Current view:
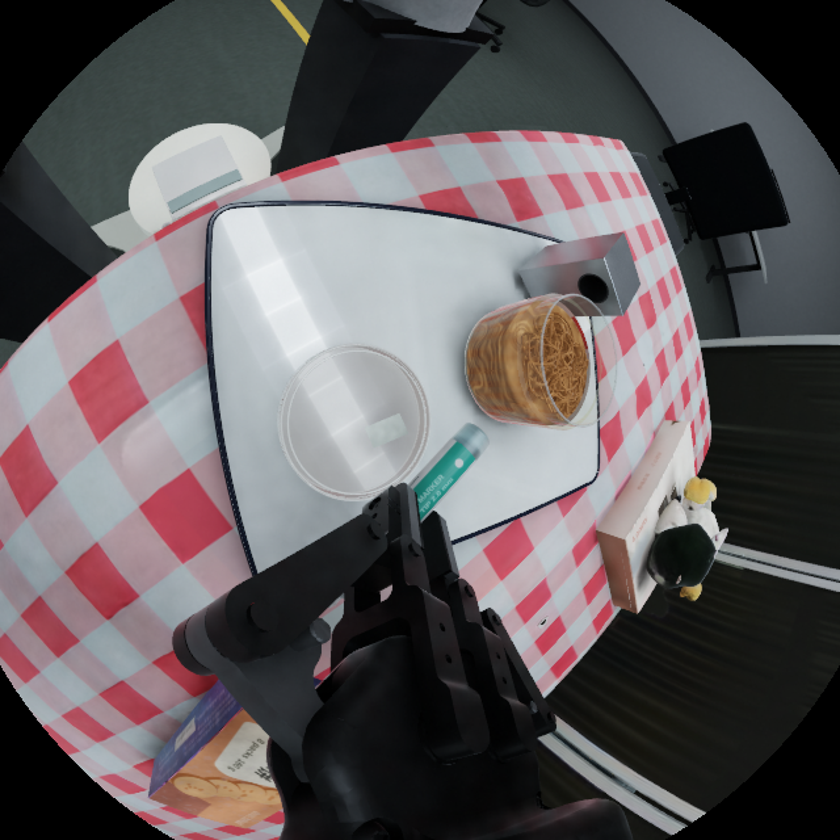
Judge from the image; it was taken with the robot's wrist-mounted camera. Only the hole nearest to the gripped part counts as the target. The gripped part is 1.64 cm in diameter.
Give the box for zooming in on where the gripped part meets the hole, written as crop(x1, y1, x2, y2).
crop(330, 210, 630, 510)
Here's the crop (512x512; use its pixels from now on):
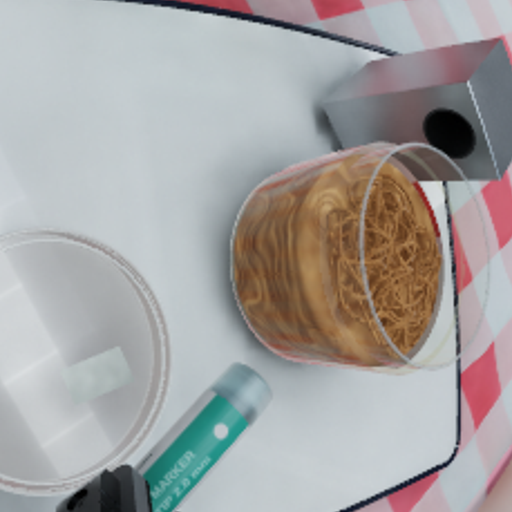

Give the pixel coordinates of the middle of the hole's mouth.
x=449, y=134

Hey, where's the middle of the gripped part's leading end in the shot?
x=254, y=378

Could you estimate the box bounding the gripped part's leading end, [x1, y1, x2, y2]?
[233, 359, 275, 397]

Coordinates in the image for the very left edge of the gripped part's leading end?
x=233, y=360

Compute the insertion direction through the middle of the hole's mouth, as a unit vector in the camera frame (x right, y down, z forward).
[0.66, -0.70, 0.28]

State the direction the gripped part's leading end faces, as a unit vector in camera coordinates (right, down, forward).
[0.67, -0.71, 0.22]

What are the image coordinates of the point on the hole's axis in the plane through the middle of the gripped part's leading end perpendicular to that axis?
x=261, y=371

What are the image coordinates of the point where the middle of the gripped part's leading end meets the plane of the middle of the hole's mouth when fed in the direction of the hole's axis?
x=440, y=145

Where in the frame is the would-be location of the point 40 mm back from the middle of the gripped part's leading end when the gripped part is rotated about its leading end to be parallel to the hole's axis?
x=160, y=487

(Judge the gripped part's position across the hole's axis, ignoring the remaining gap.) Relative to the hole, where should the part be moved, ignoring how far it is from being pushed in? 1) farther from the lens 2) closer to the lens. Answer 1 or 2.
2

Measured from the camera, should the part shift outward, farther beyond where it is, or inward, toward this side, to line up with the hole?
Inward

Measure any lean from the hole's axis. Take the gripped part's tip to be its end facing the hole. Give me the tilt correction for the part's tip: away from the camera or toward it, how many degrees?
Away from the camera, 4°

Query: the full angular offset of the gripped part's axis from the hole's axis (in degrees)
4 degrees
